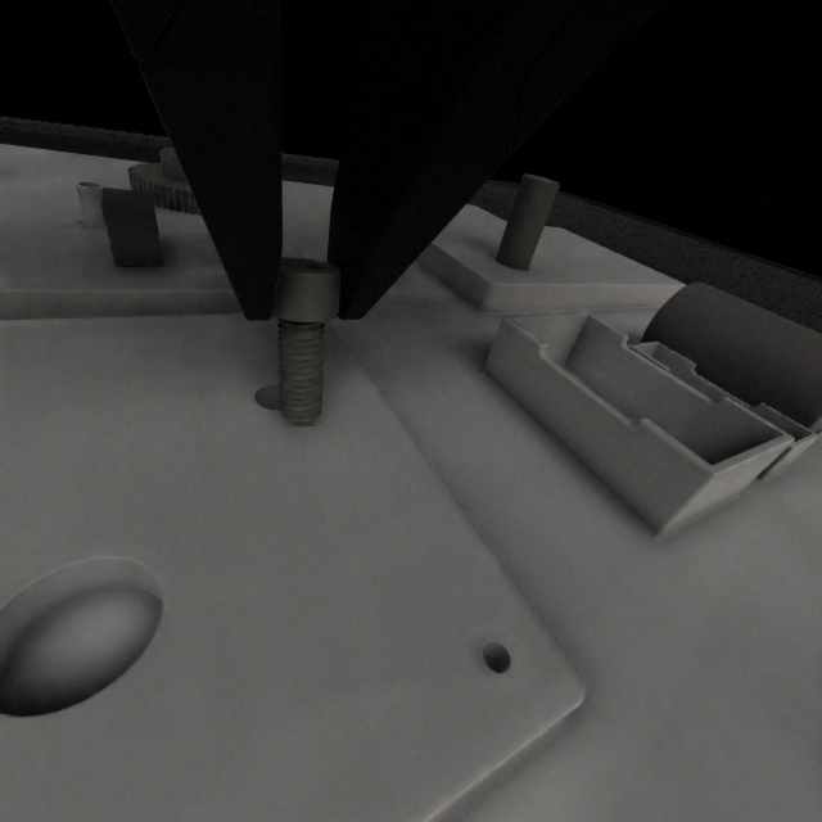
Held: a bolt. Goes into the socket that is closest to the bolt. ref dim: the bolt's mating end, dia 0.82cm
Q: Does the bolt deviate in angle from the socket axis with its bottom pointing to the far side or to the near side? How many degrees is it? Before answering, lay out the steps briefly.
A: Bottom at (300, 411)
20 mm back along its center line: (301, 313)
If it were straight, that would be at (305, 320)
The difference has a component of 8.5 px to the far side
At about 2.61 px/mm, that's 8.5 / 2.61 = 3.3 mm
Its top leans asin(3.3 / 20) = 9° that way, so its bottom points to the near side
Answer: near side, 9 deg
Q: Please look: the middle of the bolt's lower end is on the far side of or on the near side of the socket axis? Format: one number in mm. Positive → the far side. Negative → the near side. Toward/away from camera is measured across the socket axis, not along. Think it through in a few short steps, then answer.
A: Bottom at (300, 411), socket at (277, 396)
Gap along the axis ≈ 2.3 mm
Pushed straight in, it lands at (300, 420)
Its miss has a component of 23.1 px to the near side
Scale that way ≈ 2.98 px/mm
Offset = 23.1 / 2.98 = 7.8 mm
Answer: -7.8
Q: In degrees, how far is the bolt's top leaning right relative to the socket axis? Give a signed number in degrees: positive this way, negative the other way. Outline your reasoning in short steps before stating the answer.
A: Bottom at (300, 411)
20 mm back along its center line: (301, 313)
If it were straight, that would be at (305, 320)
The difference has a component of 3.7 px left
At about 5.98 px/mm, that's 3.7 / 5.98 = 0.6 mm
Its top leans asin(0.6 / 20) = 2° that way, so its bottom points right
Answer: -2
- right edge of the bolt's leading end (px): (322, 411)
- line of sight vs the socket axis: 53 deg
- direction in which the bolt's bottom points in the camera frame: [-0.14, 0.87, 0.47]
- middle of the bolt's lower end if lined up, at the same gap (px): (277, 387)
